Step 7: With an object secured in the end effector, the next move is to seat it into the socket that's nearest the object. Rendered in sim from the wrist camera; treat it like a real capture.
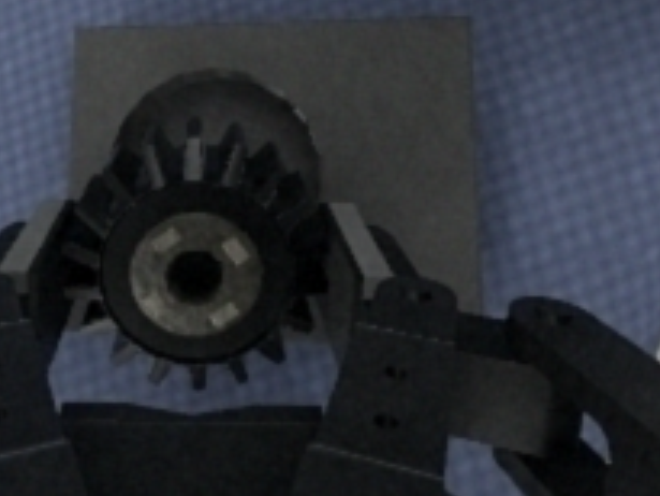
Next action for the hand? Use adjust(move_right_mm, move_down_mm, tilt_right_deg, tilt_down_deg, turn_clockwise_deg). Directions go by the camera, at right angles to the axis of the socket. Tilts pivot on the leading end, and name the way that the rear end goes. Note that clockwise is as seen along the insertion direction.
adjust(0.4, -13.8, -9, -20, 0)

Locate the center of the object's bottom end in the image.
x=197, y=232

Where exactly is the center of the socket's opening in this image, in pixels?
x=211, y=173

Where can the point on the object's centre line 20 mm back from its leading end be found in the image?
x=196, y=271

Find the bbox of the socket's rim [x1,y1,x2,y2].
[109, 67, 320, 284]

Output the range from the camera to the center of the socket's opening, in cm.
17.5 cm

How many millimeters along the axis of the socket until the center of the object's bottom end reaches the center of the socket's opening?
Can't tell exactly when looking along the axis: roughly 4 to 23 mm. A look from the side would help.

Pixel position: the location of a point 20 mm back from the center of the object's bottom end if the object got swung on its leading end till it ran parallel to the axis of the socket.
x=178, y=235

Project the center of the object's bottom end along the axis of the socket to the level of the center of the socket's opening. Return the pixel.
x=210, y=230

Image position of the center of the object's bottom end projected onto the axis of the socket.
x=198, y=169
